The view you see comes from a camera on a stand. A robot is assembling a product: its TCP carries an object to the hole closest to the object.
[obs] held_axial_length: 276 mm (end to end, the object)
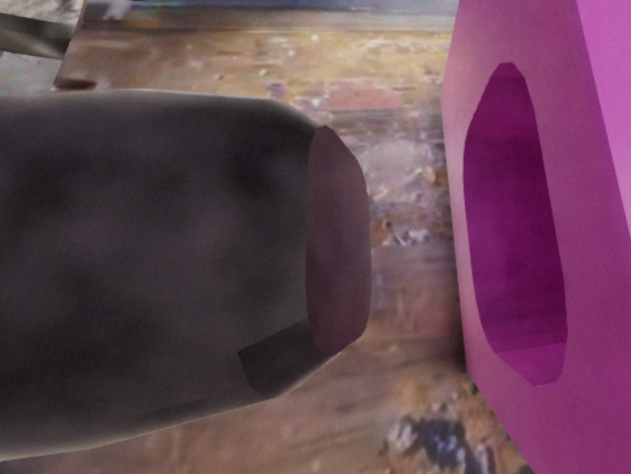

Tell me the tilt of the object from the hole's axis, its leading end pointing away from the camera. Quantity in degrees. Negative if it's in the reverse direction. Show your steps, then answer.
If it were straight, the object would be seen about 99° from end-on
It's seen about 106° from end-on
Its rear end leans 106 - 99 = 7° farther from the camera, so its leading end points closer to the camera
Answer: -7

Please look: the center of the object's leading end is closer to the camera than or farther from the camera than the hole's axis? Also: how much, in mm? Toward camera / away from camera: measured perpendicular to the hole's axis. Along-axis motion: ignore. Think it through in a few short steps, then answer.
Leading end at (347, 238), hole at (493, 223)
Gap along the axis ≈ 32.6 mm
Pushed straight in, it lands at (494, 226)
Its miss has a component of 1.0 px closer to the camera
Scale that way ≈ 1.18 px/mm
Offset = 1.0 / 1.18 = 0.8 mm
Answer: closer, 0.8 mm

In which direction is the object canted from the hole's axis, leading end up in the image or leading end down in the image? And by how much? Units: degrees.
up, 1°
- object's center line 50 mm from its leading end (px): (95, 262)
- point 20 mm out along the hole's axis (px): (407, 230)
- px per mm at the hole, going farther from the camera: 1.2
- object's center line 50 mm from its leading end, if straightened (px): (59, 262)
